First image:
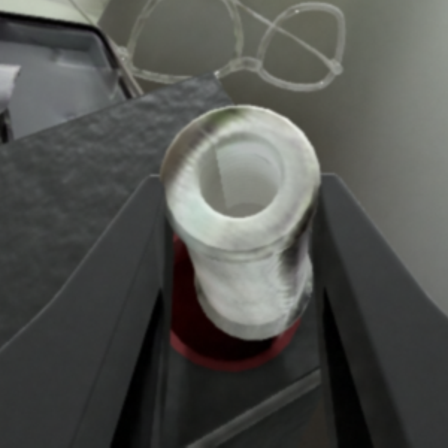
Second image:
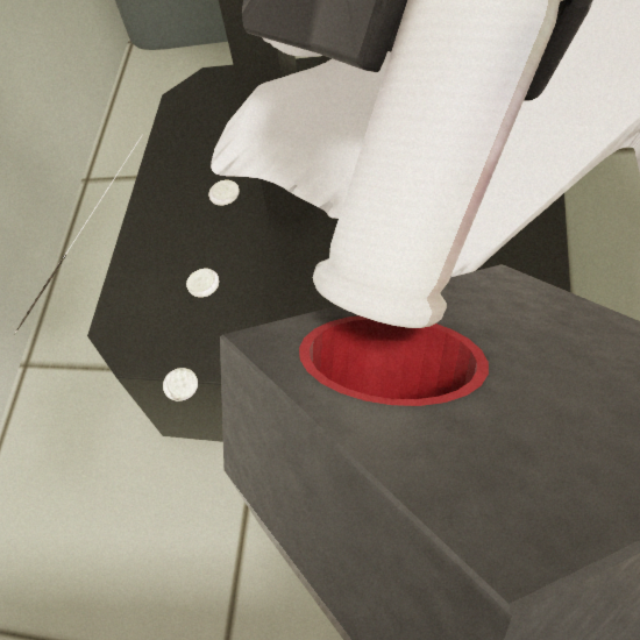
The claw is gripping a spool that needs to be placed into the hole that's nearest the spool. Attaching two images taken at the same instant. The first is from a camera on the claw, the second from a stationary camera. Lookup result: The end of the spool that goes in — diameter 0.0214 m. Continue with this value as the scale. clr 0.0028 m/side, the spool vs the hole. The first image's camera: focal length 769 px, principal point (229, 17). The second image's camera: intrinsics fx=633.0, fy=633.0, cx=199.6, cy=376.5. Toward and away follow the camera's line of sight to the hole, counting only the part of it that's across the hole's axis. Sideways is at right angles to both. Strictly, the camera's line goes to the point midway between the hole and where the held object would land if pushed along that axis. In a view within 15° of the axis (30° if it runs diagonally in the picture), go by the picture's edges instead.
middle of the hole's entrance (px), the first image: (227, 287)
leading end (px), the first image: (253, 279)
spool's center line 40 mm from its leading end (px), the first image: (239, 202)
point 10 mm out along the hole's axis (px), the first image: (236, 268)
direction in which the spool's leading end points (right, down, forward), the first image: [0.08, 0.55, 0.83]
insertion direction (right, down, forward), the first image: [-0.18, 0.62, 0.76]
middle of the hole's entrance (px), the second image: (390, 354)
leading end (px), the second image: (374, 301)
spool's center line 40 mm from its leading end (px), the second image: (475, 31)
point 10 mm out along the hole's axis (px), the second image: (397, 300)
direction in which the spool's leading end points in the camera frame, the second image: [-0.22, 0.87, 0.45]
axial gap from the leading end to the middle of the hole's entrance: 9.2 mm
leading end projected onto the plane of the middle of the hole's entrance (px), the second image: (368, 350)
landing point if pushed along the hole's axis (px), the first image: (244, 296)
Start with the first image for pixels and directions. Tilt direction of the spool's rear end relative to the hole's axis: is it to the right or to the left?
left
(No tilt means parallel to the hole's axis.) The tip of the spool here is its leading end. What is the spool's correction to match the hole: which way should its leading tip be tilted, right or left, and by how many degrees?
Left, 10.4 degrees
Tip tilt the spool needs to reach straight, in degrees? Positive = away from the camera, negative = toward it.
-11.9°
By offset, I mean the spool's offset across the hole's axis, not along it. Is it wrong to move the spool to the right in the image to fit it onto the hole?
Yes
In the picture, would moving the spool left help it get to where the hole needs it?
Yes
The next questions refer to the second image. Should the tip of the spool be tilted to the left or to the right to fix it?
The tip should be tilted to the right.
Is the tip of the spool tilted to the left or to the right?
The tip is tilted to the left.
